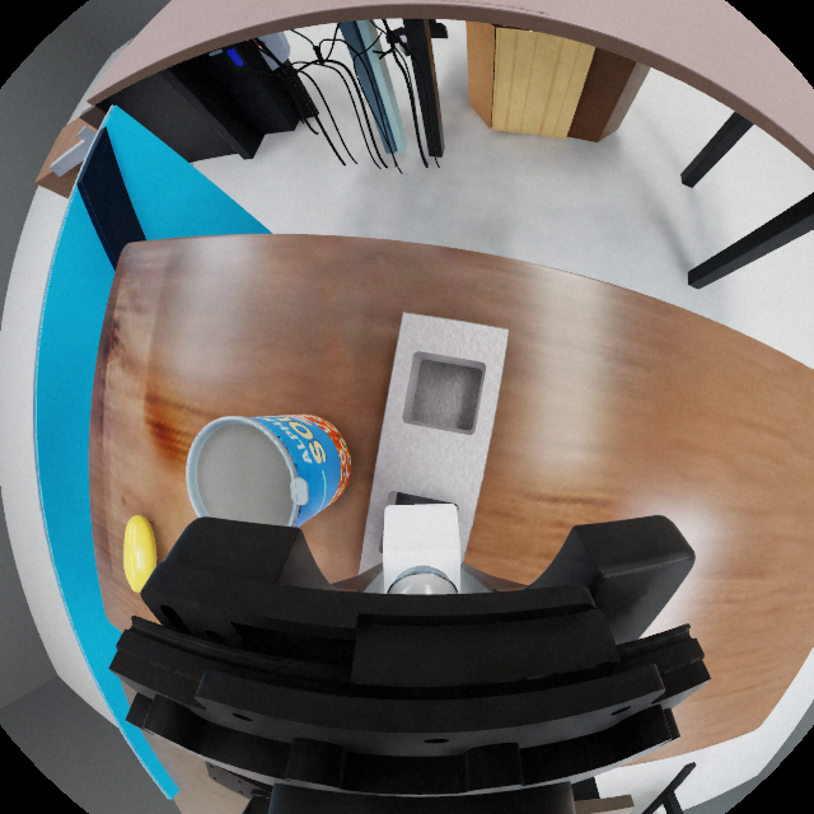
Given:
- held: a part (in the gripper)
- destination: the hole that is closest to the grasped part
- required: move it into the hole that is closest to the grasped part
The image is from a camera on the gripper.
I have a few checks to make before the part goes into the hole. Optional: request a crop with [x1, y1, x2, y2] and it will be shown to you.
[330, 480, 510, 660]
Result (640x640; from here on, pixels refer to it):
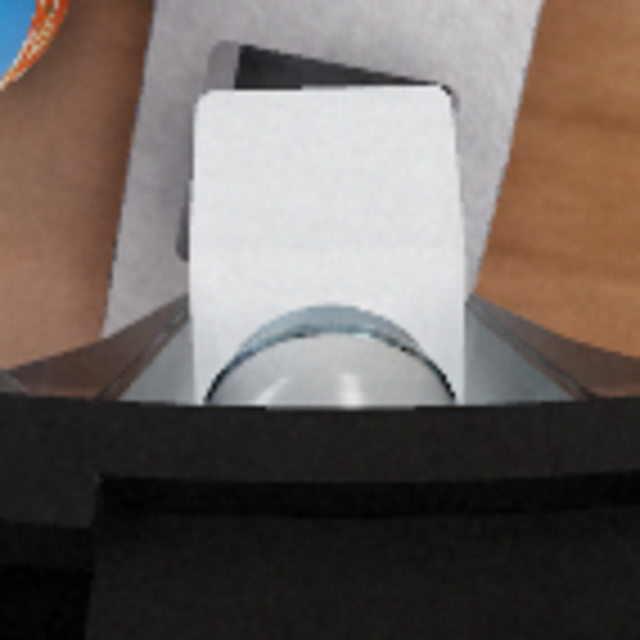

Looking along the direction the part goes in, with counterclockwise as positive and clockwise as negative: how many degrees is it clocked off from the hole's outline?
12°

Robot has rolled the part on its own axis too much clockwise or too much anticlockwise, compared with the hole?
anticlockwise

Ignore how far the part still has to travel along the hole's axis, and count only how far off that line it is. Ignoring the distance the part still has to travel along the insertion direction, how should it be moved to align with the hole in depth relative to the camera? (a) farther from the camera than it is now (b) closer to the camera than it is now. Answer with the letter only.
b

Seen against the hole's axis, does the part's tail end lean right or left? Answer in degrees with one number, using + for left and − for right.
-7

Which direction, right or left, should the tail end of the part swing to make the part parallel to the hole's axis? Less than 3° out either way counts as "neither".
left
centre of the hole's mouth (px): (313, 179)
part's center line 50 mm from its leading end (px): (329, 362)
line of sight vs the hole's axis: 21°
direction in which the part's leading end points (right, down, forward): [0.03, -0.03, 1.00]
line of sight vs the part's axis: 23°
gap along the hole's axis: 0.4 cm
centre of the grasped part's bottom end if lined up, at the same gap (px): (310, 187)
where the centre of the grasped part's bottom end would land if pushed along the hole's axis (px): (328, 192)
